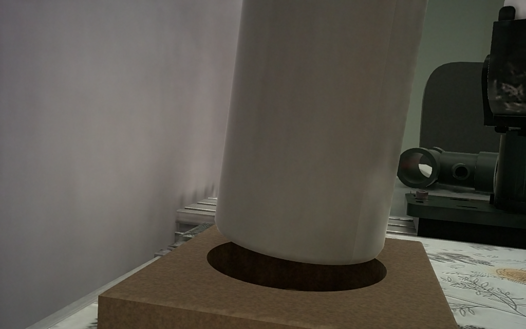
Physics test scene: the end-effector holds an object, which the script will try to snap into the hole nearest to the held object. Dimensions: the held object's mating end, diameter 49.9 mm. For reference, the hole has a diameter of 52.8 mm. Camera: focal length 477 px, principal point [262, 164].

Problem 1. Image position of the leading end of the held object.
[297, 234]

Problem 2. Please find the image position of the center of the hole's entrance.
[295, 259]

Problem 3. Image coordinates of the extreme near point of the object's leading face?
[295, 262]

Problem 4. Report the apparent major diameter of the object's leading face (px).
169

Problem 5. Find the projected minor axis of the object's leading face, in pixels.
47

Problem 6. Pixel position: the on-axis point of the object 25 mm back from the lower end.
[310, 152]

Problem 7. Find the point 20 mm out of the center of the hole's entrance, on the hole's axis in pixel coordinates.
[300, 193]

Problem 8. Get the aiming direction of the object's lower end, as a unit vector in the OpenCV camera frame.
[-0.14, 0.98, 0.14]

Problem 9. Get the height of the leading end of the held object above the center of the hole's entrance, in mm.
7.5

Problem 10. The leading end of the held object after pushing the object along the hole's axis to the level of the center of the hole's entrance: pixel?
[295, 259]

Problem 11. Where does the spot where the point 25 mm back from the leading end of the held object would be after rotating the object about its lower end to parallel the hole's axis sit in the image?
[303, 151]

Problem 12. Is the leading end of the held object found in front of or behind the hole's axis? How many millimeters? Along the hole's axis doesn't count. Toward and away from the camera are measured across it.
0.6 mm behind

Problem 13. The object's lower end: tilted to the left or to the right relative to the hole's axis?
left

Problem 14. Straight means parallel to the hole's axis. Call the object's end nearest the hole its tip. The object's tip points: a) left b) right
a

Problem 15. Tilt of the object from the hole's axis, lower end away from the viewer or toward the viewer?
away

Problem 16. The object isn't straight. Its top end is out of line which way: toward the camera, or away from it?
toward
